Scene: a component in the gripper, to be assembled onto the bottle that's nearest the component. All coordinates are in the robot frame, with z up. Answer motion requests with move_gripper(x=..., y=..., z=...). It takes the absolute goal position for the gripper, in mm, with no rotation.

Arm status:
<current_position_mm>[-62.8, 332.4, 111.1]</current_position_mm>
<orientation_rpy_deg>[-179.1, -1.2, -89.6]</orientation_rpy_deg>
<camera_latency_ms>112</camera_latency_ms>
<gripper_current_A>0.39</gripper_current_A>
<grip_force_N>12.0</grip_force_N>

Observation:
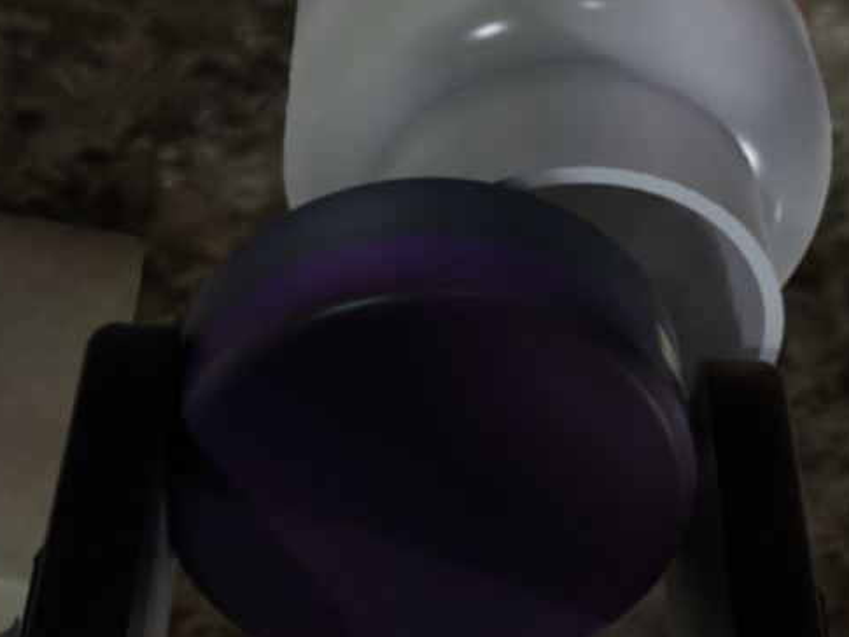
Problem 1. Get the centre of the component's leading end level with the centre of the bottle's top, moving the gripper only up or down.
move_gripper(x=-62.8, y=332.4, z=106.4)
